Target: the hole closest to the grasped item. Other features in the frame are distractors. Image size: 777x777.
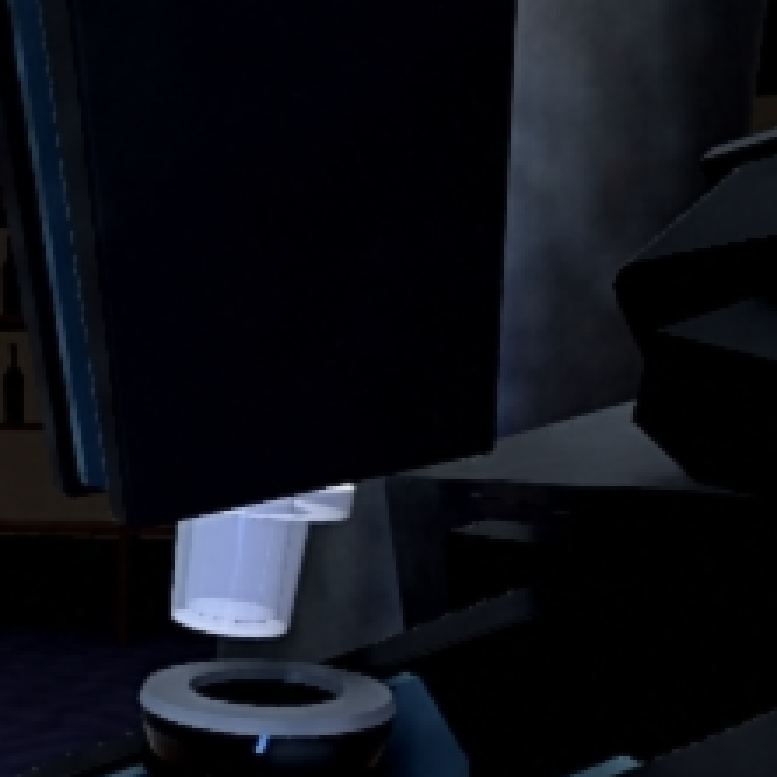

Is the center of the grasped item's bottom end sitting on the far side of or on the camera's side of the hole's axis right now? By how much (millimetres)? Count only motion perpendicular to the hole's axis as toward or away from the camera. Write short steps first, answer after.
Lower end at [229, 621], hole at [265, 686]
Gap along the axis ≈ 3.1 mm
Pushed straight in, it lands at [228, 657]
Its miss has a component of 27.3 px away from the camera
Scale that way ≈ 2.84 px/mm
Offset = 27.3 / 2.84 = 9.6 mm
Answer: far side, 9.6 mm

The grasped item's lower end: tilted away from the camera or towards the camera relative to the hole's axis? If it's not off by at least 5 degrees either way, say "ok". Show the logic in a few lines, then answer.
If it were straight, the grasped item would be seen about 80° from end-on
It's seen about 77° from end-on
Its top leans 80 - 77 = 3° towards the camera, so its lower end points away from the camera
Answer: ok

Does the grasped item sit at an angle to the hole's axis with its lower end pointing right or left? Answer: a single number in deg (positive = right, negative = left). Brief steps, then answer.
Lower end at [229, 621]
10 mm back along its center line: [245, 504]
If it were straight, that would be at [232, 503]
The difference has a component of 12.7 px right
At about 12.2 px/mm, that's 12.7 / 12.2 = 1.0 mm
Its top leans asin(1.0 / 10) = 6° that way, so its lower end points left
Answer: -6

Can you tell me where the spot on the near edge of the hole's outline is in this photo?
[266, 705]
